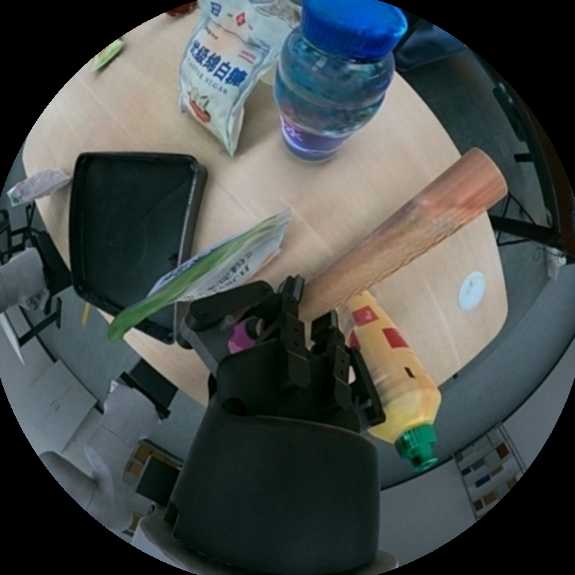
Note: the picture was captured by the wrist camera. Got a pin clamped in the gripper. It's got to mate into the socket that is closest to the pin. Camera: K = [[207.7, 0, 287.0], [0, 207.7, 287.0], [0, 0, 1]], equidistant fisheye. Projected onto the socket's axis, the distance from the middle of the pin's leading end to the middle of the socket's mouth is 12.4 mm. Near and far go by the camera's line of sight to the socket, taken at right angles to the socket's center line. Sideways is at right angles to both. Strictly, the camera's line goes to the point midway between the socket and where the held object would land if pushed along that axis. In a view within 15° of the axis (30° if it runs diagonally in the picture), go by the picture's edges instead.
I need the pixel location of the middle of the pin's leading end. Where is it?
(267, 330)

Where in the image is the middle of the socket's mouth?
(257, 328)

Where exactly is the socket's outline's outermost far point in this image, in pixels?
(267, 322)

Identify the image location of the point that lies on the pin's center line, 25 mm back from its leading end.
(278, 323)

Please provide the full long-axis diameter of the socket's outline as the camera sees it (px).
26

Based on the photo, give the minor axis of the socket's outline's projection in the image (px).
23

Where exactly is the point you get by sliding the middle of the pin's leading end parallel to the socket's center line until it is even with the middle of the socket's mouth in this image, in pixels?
(263, 332)

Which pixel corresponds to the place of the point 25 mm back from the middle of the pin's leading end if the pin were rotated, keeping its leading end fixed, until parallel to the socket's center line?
(277, 324)

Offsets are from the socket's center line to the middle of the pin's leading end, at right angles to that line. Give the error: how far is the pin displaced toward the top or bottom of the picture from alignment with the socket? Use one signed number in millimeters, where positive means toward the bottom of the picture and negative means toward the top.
+7.4 mm

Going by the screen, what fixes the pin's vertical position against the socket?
Bring it higher

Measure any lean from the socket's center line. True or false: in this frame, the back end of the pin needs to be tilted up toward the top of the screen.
False

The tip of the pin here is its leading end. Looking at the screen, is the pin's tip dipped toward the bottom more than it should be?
Yes

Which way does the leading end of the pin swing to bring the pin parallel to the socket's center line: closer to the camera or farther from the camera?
Farther

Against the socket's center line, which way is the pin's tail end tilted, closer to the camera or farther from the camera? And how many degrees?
4° farther

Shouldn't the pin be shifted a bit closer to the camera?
Yes

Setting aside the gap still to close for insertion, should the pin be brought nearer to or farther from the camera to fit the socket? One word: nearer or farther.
nearer
